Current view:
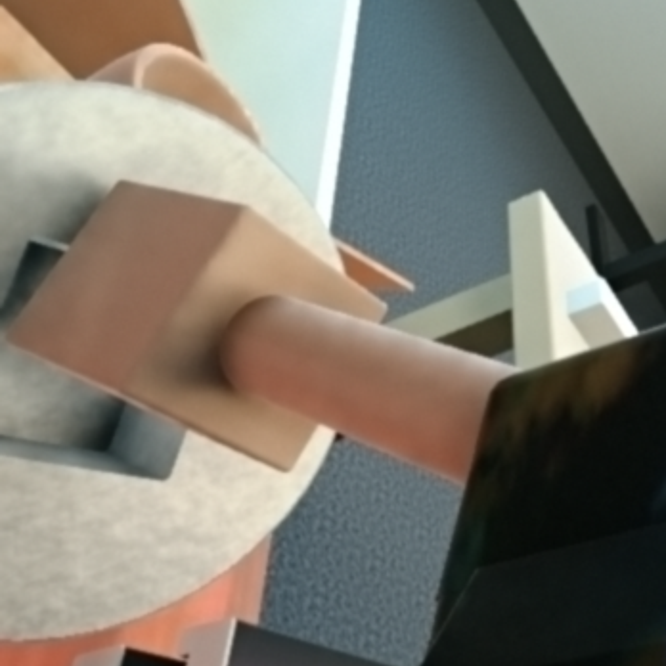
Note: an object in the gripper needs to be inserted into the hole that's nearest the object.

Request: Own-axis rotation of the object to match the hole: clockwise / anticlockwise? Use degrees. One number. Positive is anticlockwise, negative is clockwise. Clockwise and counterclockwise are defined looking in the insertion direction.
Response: 13
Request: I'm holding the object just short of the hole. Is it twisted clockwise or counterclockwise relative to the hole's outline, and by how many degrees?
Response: Clockwise, 13 degrees.
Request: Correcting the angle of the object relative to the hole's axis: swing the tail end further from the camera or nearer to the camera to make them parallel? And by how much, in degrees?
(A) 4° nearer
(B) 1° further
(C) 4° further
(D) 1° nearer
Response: A
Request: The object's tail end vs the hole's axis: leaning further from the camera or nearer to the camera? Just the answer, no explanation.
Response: further
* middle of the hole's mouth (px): (103, 365)
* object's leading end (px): (142, 302)
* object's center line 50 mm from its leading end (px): (352, 372)
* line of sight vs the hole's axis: 23°
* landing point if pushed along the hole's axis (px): (132, 300)
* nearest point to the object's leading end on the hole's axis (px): (114, 369)
